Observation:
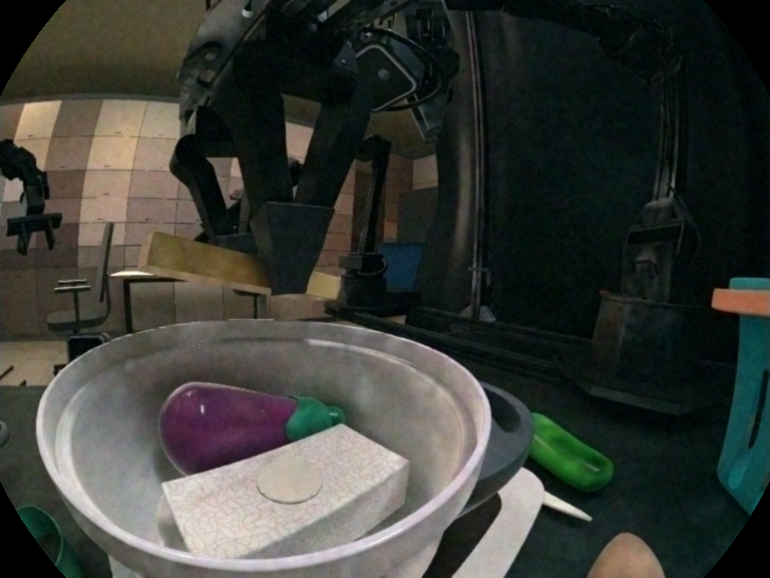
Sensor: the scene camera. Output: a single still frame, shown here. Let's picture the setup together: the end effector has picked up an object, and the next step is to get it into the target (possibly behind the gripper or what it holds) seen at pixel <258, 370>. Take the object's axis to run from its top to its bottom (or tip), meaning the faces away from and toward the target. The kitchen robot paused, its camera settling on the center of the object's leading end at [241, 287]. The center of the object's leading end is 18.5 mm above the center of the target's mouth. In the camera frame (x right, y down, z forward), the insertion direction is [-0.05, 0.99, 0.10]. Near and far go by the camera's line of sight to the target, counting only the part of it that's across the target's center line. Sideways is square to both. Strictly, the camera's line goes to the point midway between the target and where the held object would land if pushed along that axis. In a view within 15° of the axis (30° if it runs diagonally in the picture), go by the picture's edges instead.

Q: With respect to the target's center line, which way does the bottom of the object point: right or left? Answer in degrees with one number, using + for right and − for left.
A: -7

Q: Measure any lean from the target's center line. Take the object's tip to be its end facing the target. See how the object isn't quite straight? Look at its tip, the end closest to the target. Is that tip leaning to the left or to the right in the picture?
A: Left

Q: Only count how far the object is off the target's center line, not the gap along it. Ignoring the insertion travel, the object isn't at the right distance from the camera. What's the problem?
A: It's too far from the camera.

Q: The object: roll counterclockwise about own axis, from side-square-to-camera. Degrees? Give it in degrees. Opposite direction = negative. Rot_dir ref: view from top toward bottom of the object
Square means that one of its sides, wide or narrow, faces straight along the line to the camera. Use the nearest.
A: 27

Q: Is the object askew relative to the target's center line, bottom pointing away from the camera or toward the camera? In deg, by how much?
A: Toward, 11°
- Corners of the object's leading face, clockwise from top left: [136, 271], [147, 264], [337, 300], [299, 300]
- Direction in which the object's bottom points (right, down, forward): [-0.07, 0.99, -0.13]
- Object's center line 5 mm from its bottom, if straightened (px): [242, 273]
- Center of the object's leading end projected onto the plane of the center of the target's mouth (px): [243, 337]
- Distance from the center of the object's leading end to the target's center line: 34 mm
